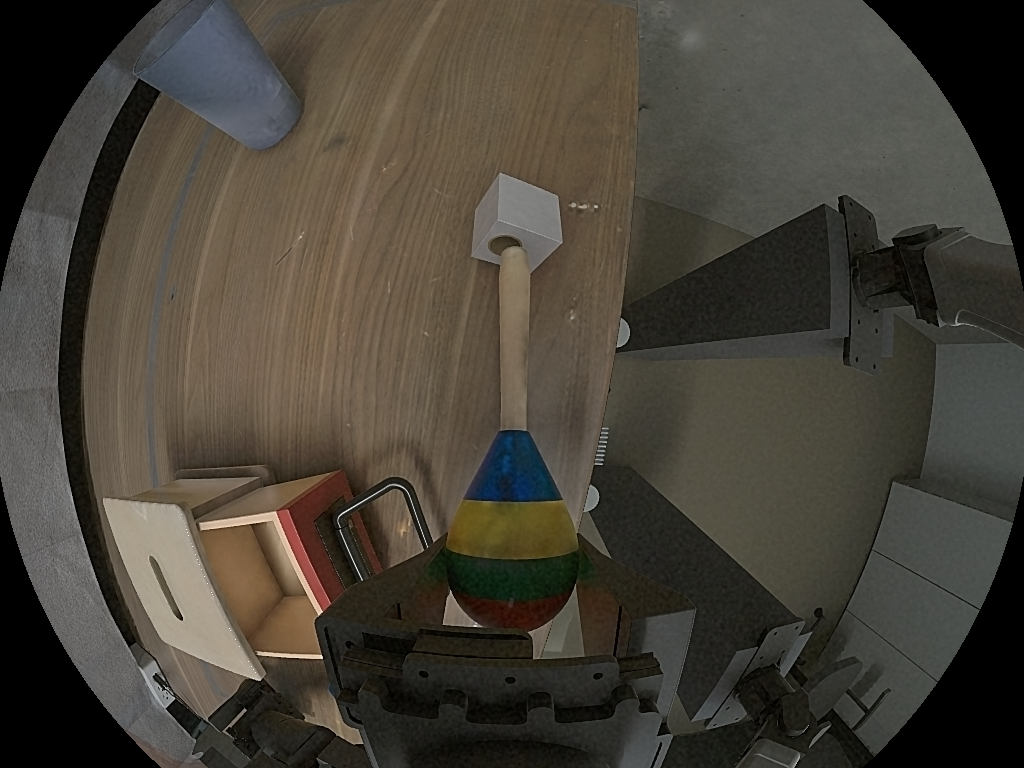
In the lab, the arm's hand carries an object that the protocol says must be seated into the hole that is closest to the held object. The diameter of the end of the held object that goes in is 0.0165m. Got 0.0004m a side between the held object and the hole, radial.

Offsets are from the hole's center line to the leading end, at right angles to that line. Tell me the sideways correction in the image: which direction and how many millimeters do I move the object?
Left, 6 mm
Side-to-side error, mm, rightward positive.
6 mm
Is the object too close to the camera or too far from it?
Too close
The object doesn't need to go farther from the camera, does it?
Yes, it does.
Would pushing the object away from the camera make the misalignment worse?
No
